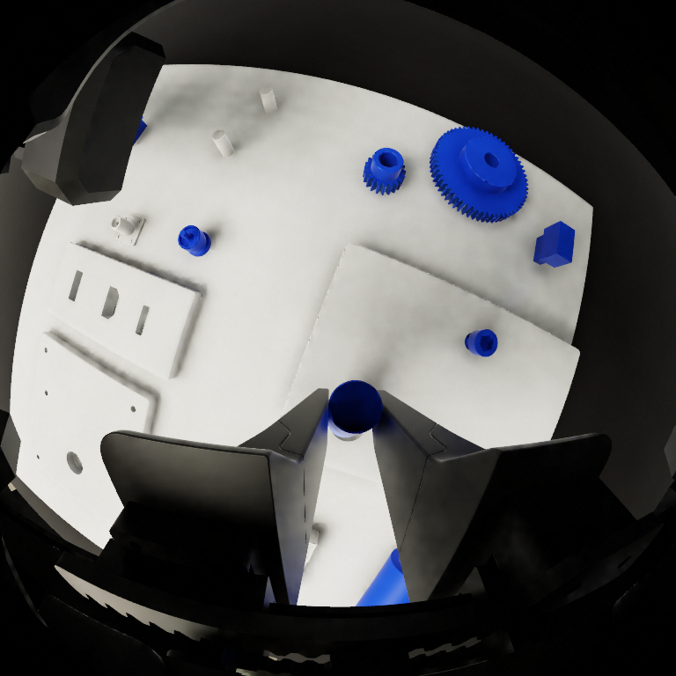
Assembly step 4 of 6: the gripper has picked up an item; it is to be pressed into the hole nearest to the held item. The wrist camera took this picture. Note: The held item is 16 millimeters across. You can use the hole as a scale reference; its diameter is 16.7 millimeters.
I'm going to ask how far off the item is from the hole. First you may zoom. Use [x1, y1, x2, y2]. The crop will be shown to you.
[280, 380, 440, 540]
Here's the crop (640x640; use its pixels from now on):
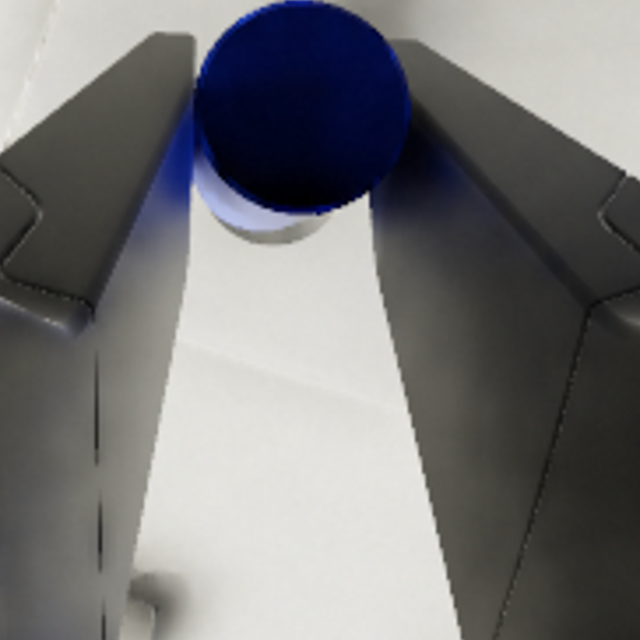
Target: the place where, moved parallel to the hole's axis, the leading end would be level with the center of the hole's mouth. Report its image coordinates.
[259, 143]
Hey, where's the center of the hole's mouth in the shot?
[274, 178]
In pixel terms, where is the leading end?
[261, 160]
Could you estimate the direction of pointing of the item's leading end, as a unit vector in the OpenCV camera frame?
[-0.04, 0.34, 0.94]
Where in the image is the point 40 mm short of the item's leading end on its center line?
[292, 119]
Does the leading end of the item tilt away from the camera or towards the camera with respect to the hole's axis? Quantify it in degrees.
away, 20 degrees
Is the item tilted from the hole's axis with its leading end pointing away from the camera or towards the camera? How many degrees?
away, 20 degrees
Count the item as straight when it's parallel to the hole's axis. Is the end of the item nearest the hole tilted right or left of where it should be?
left
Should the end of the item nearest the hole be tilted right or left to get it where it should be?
right
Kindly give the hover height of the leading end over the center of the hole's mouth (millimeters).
6.9 mm
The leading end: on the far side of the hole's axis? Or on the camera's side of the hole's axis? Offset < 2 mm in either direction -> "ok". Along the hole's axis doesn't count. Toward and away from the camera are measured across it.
camera's side
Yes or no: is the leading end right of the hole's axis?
no
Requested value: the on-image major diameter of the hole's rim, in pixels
142 px
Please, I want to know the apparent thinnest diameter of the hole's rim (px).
133 px
